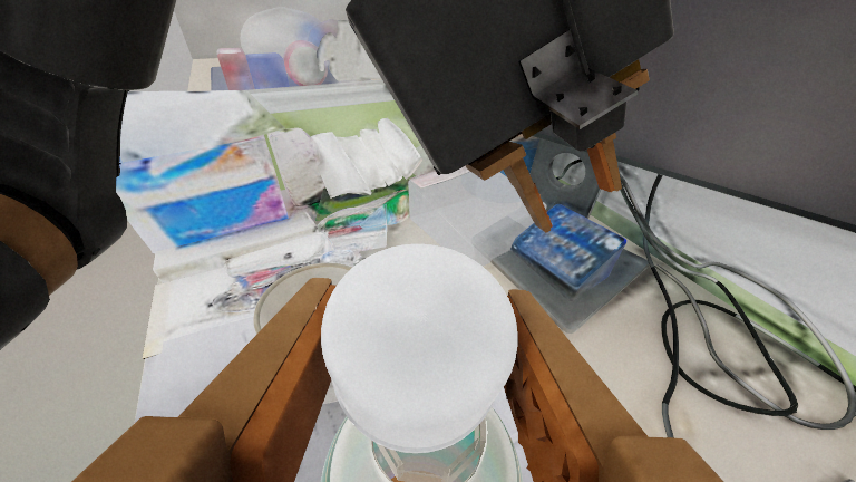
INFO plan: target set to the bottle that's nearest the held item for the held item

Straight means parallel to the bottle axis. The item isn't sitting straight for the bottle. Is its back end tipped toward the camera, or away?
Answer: Toward
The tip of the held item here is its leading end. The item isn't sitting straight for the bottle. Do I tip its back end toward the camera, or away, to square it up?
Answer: Away
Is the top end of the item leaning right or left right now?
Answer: Right
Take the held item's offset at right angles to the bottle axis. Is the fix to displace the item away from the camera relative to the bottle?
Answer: No
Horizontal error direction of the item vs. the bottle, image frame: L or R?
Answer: L
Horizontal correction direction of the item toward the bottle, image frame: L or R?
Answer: R
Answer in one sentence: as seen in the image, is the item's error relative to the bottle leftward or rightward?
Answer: Its error is leftward.
